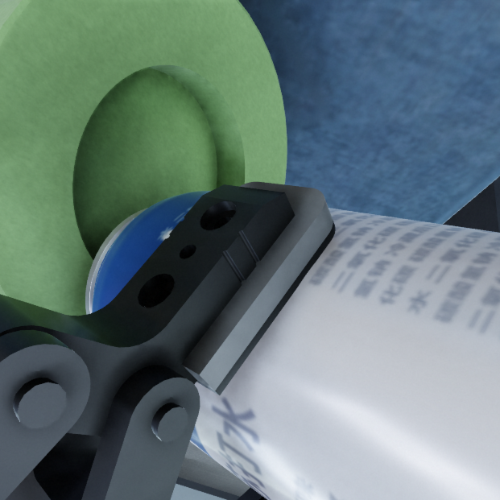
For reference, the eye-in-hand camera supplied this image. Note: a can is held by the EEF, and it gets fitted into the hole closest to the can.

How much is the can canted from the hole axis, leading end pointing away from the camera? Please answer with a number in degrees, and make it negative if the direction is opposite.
4

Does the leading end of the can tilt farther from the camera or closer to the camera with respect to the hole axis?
Farther

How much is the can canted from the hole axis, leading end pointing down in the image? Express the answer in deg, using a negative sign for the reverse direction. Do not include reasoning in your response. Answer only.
2

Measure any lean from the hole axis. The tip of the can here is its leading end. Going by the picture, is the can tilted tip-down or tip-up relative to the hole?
tip-down

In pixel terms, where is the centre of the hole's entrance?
(172, 189)

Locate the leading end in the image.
(160, 289)

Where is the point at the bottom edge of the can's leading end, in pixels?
(137, 366)

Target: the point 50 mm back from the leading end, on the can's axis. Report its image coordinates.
(283, 339)

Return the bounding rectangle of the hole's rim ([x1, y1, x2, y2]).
[73, 65, 244, 294]

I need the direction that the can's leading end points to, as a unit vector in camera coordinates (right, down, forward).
[-0.67, -0.28, 0.68]

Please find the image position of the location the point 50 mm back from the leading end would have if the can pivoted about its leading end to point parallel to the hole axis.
(287, 346)

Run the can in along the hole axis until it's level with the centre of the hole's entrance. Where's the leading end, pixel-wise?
(151, 284)
